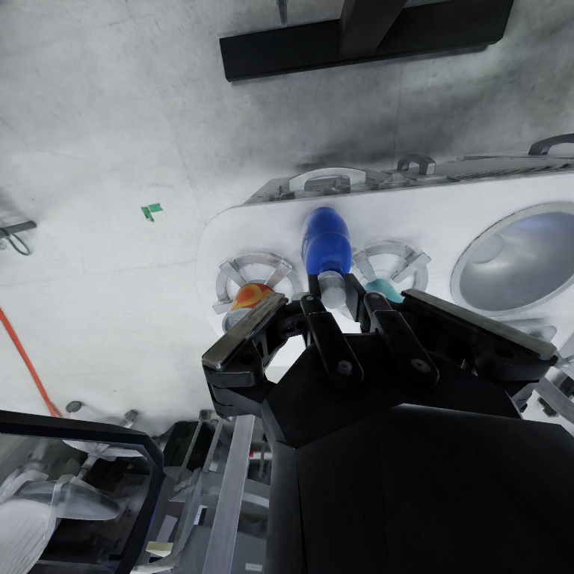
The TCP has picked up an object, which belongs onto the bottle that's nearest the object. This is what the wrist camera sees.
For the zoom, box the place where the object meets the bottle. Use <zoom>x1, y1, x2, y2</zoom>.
<zoom>260, 220, 360, 320</zoom>
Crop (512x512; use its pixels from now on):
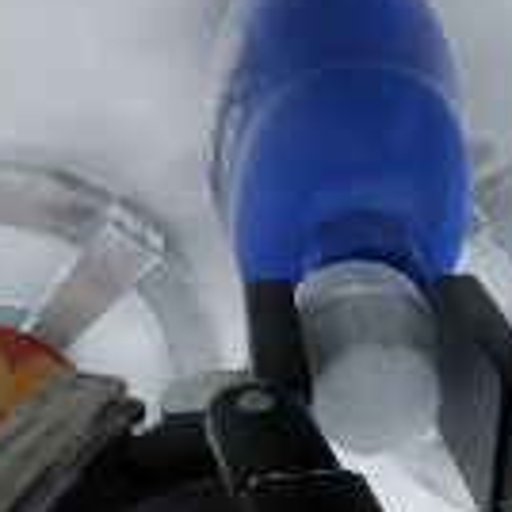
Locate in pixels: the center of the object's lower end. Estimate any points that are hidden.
[351, 330]
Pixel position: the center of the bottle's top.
[366, 291]
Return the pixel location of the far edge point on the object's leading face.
[366, 394]
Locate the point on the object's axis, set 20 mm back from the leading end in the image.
[371, 389]
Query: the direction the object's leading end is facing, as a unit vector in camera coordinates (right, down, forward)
[0.03, -0.44, 0.90]
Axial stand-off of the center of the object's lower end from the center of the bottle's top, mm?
3 mm
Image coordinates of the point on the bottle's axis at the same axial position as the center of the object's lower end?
[369, 300]
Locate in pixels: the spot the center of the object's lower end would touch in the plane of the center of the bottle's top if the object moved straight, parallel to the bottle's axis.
[349, 320]
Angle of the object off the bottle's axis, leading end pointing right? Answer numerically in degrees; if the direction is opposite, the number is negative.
-3
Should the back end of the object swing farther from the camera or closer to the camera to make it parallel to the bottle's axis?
farther
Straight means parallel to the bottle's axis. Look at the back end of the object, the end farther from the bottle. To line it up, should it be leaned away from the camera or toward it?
Away
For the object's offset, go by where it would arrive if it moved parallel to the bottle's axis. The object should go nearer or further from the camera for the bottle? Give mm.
Nearer, 5 mm.
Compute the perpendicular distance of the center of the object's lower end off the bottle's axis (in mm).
6 mm
